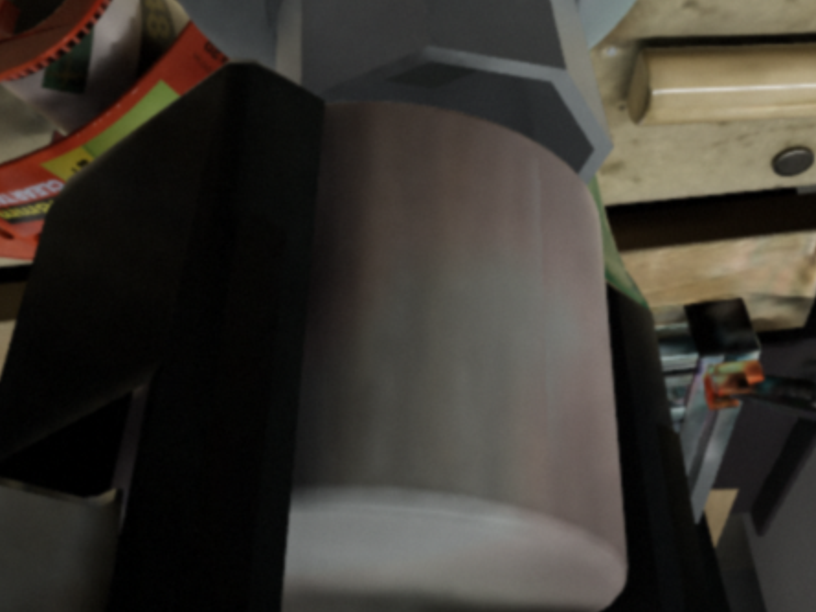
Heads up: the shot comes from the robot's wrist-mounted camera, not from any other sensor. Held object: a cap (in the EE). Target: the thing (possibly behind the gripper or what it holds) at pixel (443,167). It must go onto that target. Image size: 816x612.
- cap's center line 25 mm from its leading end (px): [361, 579]
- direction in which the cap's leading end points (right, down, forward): [0.04, -0.78, 0.63]
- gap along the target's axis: 4 mm
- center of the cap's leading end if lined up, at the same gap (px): [449, 213]
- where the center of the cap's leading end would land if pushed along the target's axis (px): [385, 184]
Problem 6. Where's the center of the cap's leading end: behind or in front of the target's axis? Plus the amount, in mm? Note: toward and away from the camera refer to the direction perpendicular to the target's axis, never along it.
behind, 2 mm
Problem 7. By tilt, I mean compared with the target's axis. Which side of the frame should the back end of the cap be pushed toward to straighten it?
Right
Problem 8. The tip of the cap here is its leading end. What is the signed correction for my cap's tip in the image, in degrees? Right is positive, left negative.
-7°
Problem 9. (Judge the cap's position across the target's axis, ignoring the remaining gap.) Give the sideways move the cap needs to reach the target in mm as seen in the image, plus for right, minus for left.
+5 mm
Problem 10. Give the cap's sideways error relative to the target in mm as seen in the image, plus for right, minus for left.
-5 mm
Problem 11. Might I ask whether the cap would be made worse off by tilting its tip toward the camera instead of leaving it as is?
Yes
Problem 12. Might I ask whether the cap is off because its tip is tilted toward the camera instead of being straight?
Yes
